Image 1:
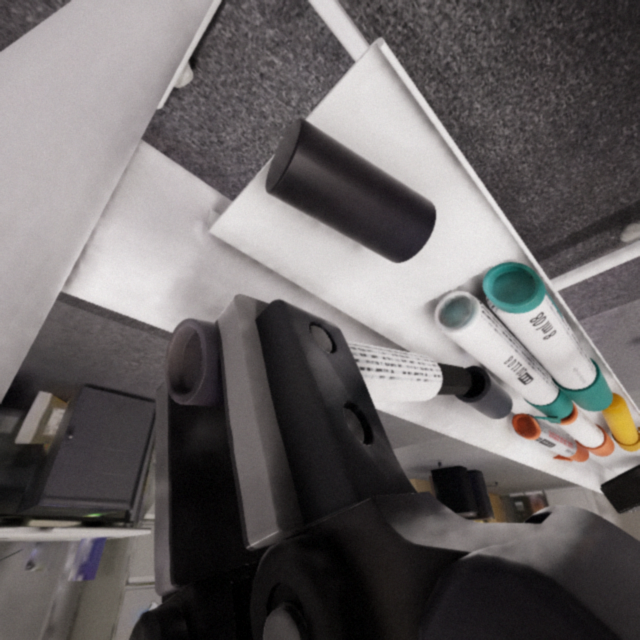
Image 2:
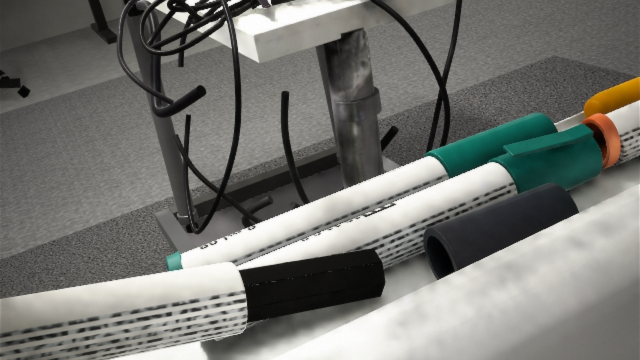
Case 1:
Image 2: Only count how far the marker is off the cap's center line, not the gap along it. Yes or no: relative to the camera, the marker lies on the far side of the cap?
No
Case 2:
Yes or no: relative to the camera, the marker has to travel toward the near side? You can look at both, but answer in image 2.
No
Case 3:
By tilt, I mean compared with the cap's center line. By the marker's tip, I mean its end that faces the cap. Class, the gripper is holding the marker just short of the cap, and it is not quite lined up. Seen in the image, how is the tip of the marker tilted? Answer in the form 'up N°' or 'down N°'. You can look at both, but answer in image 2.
down 10°
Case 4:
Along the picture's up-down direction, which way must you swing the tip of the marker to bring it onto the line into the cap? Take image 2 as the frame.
Upward
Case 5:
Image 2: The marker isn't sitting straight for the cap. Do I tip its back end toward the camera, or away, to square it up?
Away
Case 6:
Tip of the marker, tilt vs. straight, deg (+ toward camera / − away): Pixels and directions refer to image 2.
-12°
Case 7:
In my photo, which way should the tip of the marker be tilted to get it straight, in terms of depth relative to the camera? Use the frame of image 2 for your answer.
Toward the camera
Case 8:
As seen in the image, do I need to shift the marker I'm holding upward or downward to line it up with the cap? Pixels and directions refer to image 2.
downward
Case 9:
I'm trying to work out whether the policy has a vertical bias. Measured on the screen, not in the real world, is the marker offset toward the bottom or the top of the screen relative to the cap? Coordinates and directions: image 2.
Top
